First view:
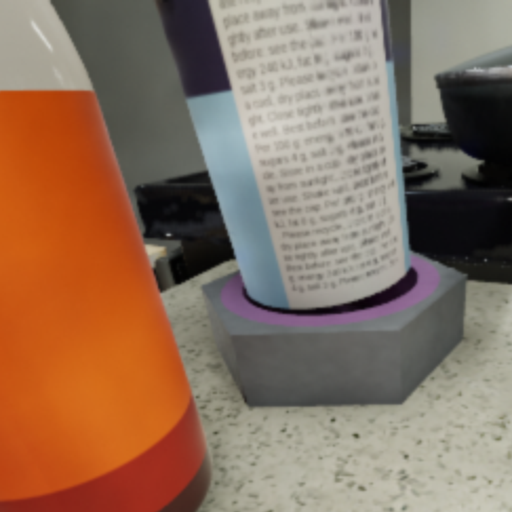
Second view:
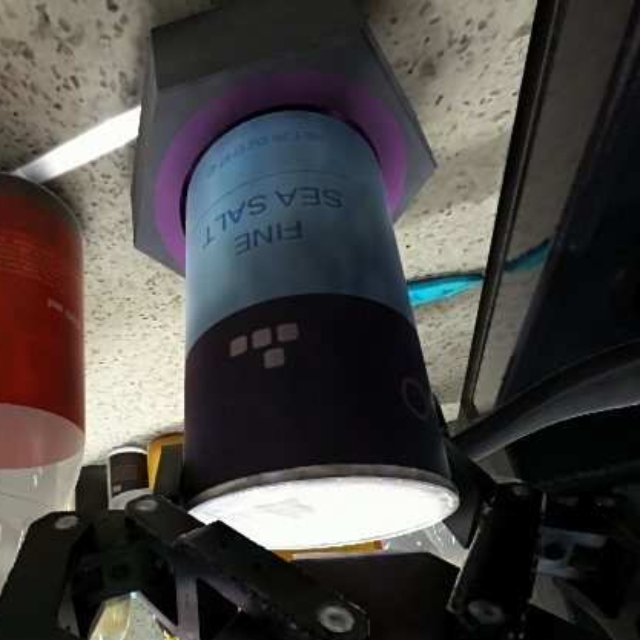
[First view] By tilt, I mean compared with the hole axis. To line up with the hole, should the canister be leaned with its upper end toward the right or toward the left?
Its upper end should be leaned toward the right.
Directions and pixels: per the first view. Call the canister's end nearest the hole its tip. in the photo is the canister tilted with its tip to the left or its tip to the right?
right
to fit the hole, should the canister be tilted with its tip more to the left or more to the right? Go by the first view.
left
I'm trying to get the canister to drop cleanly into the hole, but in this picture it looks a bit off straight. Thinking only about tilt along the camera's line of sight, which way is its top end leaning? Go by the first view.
Toward the camera
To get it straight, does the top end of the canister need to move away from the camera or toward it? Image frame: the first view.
Away
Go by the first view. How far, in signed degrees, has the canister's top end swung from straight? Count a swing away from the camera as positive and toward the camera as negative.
-3°
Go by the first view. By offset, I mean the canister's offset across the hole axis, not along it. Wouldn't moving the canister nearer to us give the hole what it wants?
Yes
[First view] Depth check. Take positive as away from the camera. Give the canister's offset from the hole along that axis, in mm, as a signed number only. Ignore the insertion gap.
+2.0
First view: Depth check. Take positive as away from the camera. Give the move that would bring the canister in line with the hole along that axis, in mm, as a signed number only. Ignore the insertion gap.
-2.0
